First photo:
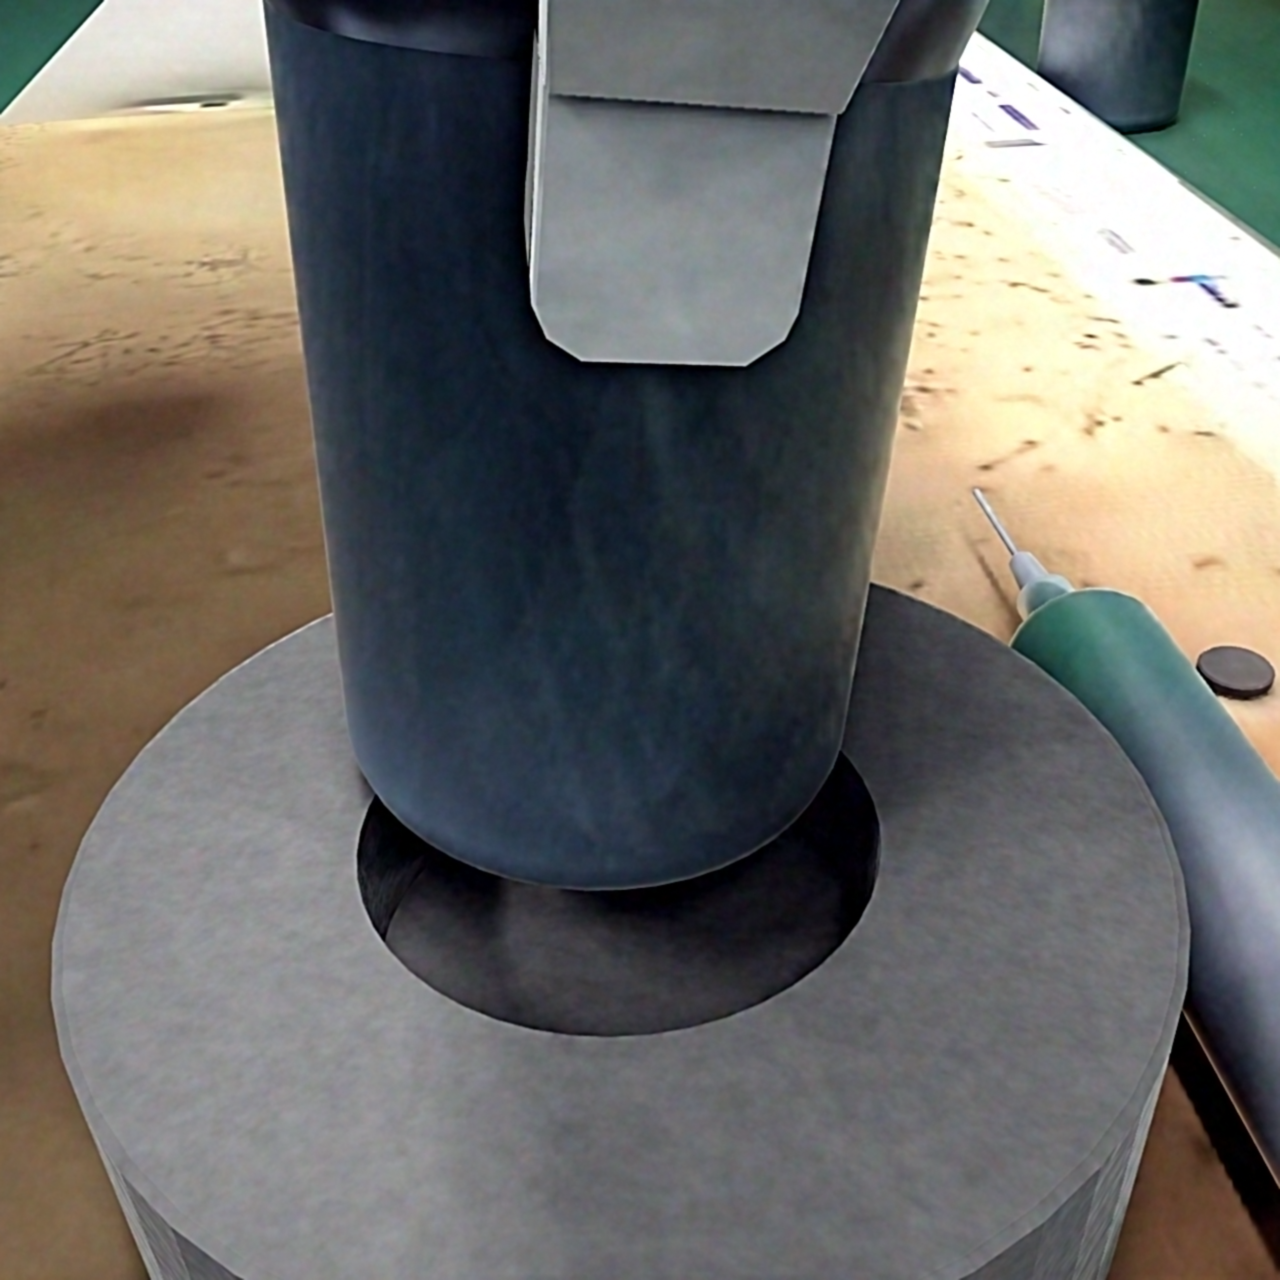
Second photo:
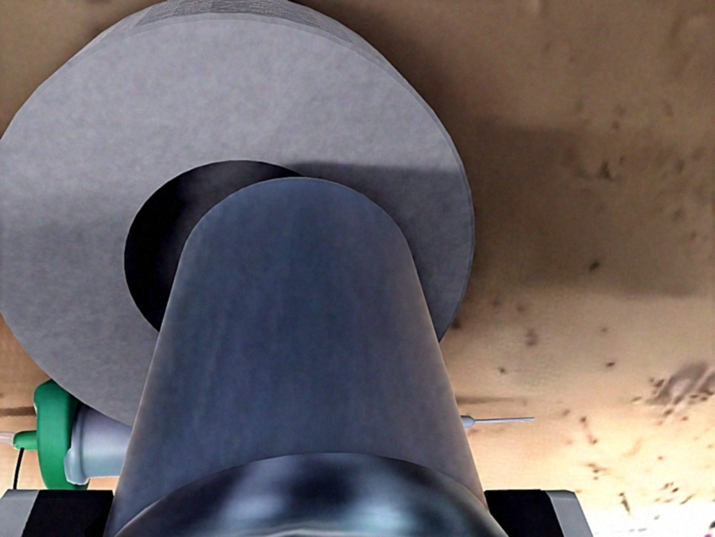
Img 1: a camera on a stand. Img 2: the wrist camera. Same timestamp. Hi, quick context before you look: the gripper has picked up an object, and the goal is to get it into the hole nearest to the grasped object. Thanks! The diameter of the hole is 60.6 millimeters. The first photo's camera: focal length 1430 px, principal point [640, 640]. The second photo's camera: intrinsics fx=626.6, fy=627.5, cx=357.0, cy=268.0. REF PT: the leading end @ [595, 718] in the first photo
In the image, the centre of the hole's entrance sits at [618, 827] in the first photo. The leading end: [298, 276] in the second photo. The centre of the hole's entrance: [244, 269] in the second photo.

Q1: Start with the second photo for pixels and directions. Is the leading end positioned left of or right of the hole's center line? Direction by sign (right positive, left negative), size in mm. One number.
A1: 13.9
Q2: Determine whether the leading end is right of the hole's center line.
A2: yes
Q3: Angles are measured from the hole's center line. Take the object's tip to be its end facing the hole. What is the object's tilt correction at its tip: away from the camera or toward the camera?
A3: The tip needs 3° away from the camera.
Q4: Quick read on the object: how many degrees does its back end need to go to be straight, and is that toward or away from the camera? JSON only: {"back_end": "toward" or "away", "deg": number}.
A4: {"back_end": "toward", "deg": 3}
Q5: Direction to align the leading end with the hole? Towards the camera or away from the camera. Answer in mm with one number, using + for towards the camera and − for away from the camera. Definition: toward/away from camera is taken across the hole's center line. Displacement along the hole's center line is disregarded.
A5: 0.2
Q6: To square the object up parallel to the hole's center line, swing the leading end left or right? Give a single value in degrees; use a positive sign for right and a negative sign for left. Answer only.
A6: -4
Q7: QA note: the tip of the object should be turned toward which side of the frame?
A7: Left
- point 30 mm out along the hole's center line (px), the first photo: [607, 615]
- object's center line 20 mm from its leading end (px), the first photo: [599, 586]
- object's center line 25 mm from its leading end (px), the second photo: [299, 338]
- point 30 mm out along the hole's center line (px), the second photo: [244, 335]
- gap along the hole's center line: 5.6 mm
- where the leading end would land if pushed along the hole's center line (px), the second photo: [296, 266]
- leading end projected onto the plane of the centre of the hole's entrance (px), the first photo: [598, 753]
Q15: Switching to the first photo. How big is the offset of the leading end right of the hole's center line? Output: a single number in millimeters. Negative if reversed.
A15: -1.9
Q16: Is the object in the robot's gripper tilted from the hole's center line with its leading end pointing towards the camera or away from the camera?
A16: away
